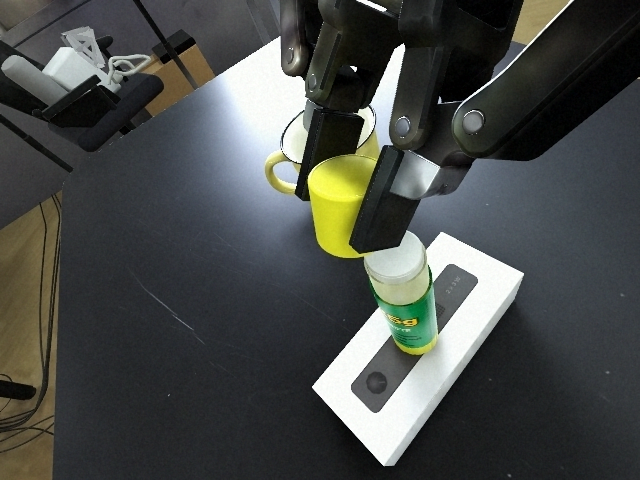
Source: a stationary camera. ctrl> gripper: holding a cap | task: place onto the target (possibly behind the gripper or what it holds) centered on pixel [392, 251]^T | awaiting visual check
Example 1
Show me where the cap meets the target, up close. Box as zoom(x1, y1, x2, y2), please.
zoom(240, 150, 440, 350)
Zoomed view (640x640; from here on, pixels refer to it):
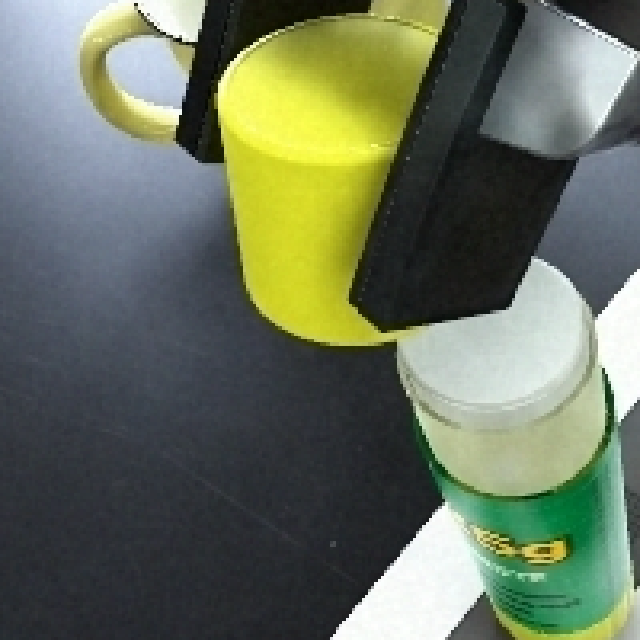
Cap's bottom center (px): [357, 262]
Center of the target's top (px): [489, 325]
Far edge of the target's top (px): [460, 254]
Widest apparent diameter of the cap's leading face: 228 px
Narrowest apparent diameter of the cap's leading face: 155 px
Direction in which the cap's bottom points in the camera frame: [0.12, 0.71, 0.69]
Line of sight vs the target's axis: 32°
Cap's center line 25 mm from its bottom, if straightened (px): [305, 142]
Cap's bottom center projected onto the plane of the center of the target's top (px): [372, 298]
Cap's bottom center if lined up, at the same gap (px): [479, 289]

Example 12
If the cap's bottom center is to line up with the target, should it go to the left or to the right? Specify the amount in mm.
Right, 13.6 mm

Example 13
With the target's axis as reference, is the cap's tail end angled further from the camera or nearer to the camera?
Further

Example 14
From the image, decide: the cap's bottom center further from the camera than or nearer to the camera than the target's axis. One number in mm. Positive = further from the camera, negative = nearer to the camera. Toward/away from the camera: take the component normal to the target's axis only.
+10.4

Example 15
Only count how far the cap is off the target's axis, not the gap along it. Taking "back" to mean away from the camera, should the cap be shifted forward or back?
forward

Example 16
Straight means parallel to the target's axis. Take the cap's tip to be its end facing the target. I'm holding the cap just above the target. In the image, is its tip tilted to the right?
No
